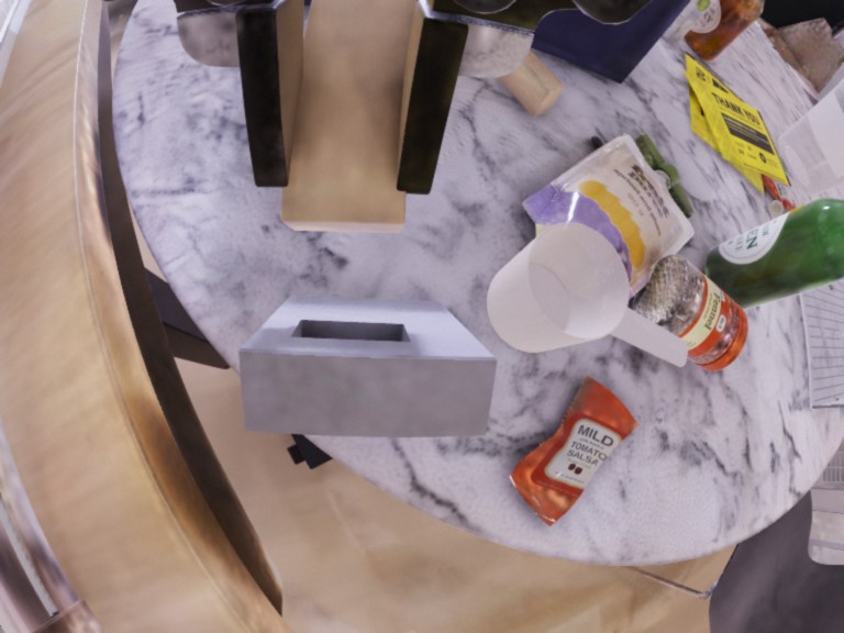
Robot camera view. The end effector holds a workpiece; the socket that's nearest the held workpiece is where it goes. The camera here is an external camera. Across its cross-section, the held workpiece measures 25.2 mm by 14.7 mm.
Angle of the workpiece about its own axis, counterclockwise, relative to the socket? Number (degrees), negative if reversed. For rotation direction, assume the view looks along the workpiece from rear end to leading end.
-2
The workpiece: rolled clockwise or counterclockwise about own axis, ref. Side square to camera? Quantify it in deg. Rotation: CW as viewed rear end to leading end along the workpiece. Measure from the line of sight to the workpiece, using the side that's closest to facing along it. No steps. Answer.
4° clockwise
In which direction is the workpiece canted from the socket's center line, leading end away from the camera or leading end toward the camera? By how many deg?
9° toward
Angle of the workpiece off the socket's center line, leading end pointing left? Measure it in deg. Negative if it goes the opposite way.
-1
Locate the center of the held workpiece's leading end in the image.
[344, 227]
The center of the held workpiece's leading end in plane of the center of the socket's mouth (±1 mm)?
No
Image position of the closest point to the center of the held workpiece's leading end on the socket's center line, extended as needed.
[356, 227]
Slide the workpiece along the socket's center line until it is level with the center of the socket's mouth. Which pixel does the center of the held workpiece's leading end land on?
[339, 332]
